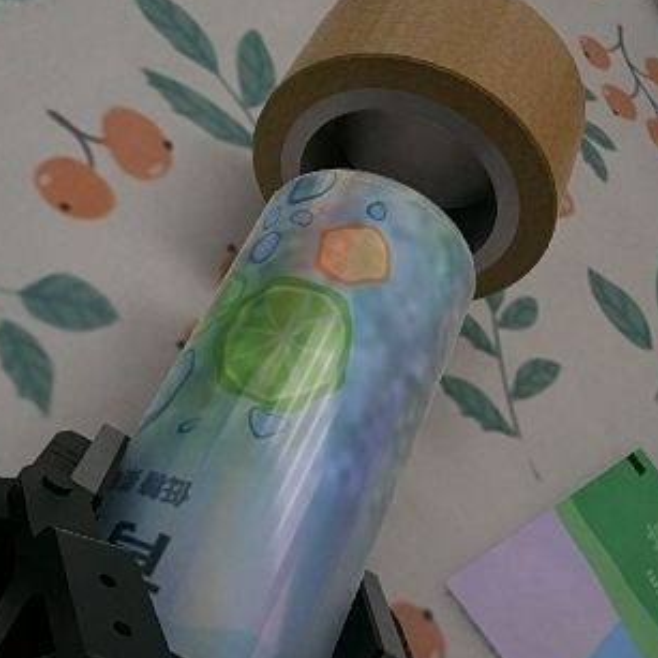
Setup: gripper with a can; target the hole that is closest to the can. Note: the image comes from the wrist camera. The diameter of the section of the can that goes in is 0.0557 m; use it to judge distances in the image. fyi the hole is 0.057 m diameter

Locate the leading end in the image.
(374, 240)
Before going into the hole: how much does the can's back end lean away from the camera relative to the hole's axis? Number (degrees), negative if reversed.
+6
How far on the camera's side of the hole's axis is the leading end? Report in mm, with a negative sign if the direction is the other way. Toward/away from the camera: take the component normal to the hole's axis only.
+9.2
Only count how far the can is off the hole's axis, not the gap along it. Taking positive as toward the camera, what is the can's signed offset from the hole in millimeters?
+9.2 mm
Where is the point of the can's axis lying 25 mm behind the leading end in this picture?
(336, 317)
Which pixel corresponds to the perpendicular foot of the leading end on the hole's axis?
(363, 261)
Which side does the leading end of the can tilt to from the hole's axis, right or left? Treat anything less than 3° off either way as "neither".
neither
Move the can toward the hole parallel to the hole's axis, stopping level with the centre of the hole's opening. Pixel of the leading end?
(406, 174)
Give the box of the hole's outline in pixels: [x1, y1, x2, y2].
[299, 108, 496, 270]
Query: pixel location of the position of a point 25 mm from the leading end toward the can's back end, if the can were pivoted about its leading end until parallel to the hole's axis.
(340, 312)
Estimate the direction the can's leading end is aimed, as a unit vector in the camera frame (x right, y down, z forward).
[0.41, -0.80, 0.44]
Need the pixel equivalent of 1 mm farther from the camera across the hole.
2.6
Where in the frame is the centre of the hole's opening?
(394, 196)
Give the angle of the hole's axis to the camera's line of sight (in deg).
44
